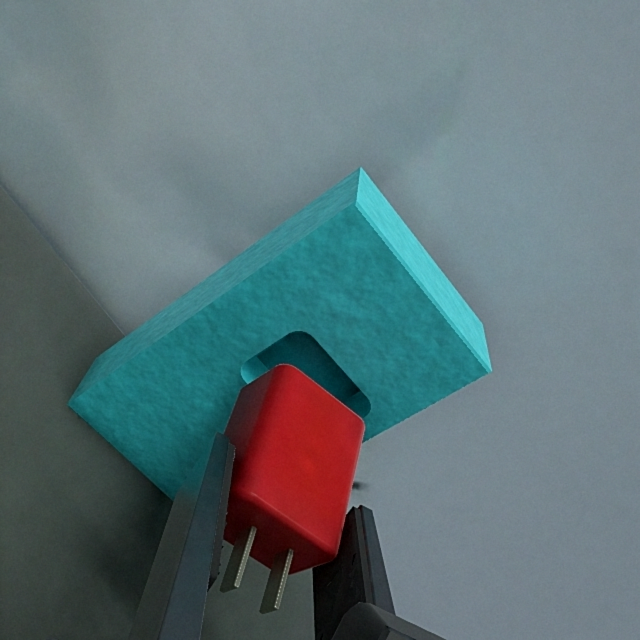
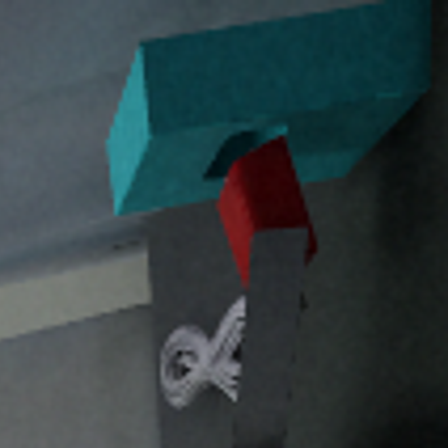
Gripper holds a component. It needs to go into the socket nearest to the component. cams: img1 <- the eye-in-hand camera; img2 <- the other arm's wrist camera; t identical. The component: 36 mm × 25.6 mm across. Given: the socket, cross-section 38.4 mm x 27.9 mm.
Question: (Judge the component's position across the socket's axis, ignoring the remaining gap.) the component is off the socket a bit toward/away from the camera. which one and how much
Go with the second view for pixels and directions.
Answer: toward, 0.6 mm

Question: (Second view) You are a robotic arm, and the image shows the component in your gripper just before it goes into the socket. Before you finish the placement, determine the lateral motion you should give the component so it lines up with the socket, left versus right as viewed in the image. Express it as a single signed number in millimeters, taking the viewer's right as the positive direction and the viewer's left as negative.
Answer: -1.7 mm

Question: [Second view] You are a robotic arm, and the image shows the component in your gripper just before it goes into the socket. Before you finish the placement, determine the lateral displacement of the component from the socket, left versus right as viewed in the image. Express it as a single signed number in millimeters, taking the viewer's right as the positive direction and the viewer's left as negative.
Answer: +1.7 mm

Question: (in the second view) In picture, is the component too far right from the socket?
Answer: Yes

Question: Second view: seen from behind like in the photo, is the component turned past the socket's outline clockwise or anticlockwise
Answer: anticlockwise

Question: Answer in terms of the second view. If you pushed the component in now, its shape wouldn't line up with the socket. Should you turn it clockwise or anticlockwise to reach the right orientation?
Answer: Turn it clockwise.

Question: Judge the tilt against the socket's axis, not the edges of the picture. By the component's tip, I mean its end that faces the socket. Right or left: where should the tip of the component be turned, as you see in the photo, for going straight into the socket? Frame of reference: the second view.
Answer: right

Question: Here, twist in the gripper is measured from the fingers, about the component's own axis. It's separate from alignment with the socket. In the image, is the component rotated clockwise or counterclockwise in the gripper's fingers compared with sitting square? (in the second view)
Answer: clockwise

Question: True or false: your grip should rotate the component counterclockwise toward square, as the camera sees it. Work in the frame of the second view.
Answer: True
